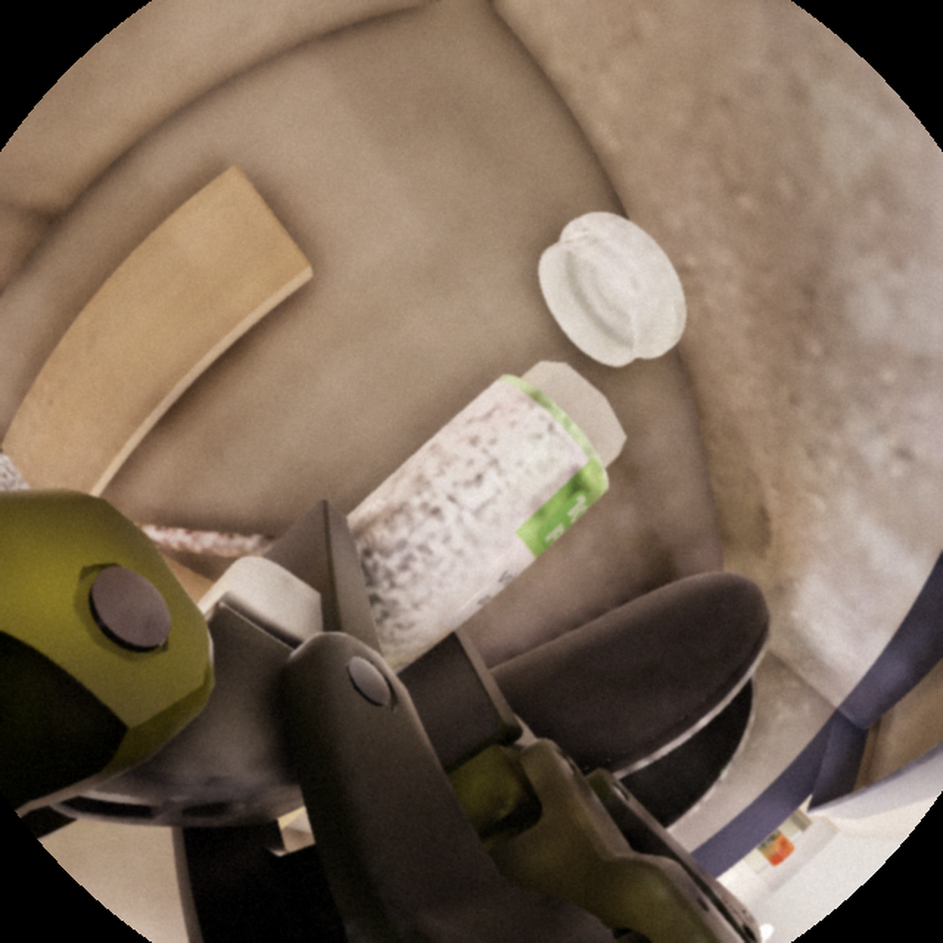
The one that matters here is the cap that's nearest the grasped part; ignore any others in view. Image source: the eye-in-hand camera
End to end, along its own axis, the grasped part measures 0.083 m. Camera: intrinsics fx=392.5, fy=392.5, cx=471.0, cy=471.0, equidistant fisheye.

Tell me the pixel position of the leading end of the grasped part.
[581, 407]

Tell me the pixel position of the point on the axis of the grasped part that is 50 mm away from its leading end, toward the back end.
[386, 582]

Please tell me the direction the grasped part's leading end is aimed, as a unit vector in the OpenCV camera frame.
[0.75, -0.66, 0.05]

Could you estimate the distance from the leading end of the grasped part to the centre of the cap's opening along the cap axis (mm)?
13.4 mm

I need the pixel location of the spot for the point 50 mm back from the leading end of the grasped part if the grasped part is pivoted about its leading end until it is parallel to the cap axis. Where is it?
[371, 563]

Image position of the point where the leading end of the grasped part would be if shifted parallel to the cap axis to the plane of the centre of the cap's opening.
[628, 372]

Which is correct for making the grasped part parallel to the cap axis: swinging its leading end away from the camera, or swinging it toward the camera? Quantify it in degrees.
Toward, 0.8°

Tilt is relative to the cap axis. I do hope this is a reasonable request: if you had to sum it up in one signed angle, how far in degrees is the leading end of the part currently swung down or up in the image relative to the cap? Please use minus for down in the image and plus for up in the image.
+5.2°
